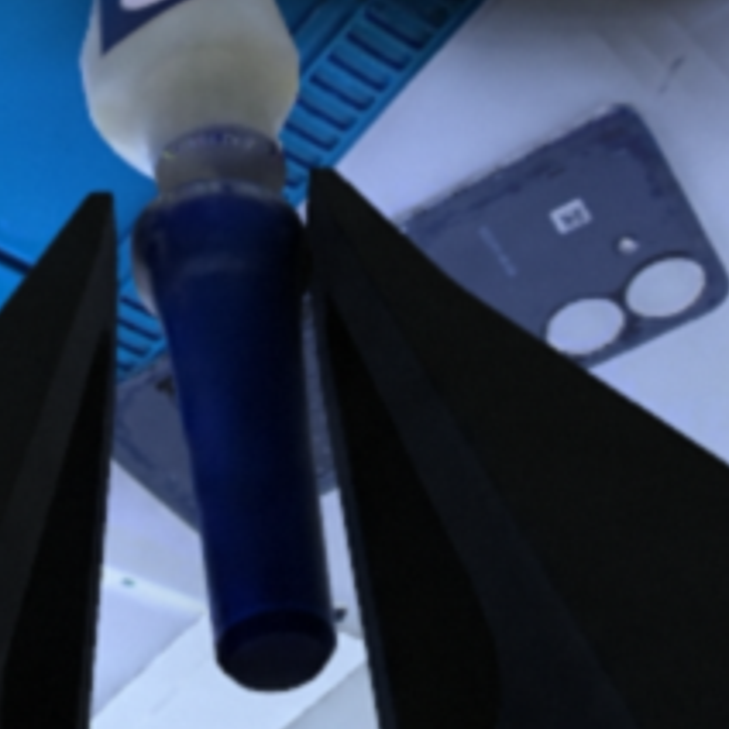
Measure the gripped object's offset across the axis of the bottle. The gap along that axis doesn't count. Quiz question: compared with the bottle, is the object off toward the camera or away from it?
Away from it

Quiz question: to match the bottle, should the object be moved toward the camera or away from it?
Toward it

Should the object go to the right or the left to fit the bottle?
It should go to the right.
